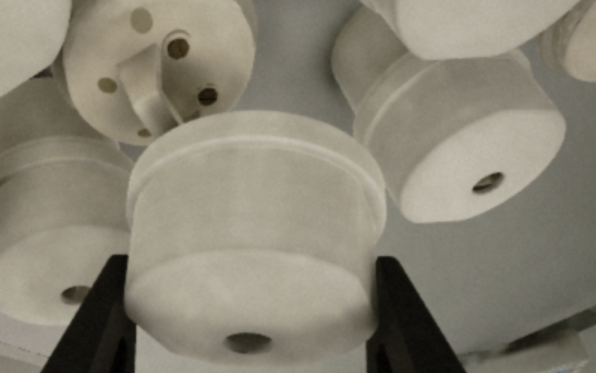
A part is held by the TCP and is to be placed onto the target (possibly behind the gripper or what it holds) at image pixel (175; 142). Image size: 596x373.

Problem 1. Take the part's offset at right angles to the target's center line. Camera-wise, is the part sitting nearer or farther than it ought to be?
farther
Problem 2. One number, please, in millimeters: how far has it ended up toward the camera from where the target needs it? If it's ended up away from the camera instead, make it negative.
-6.9 mm
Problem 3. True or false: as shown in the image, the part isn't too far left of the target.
True
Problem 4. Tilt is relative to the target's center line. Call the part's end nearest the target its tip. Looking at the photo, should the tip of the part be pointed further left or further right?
It should be pointed further left.
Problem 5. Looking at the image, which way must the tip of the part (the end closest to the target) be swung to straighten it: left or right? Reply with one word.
left
